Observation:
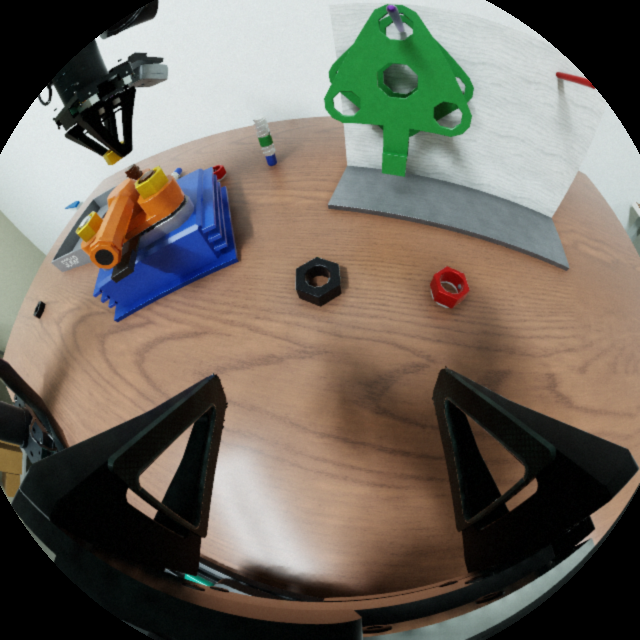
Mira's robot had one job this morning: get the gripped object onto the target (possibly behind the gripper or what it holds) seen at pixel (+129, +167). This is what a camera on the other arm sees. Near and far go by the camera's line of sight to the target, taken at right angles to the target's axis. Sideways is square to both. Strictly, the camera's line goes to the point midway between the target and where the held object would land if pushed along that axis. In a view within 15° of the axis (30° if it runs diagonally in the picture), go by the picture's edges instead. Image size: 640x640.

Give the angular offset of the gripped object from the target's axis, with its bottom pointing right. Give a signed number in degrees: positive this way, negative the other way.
-1
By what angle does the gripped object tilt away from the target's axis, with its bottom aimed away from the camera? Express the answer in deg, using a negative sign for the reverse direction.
+4
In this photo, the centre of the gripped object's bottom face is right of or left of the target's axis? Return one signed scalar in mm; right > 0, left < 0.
-3
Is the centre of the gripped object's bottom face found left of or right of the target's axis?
Left
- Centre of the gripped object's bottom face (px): (119, 157)
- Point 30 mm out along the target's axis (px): (118, 149)
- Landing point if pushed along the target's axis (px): (127, 169)
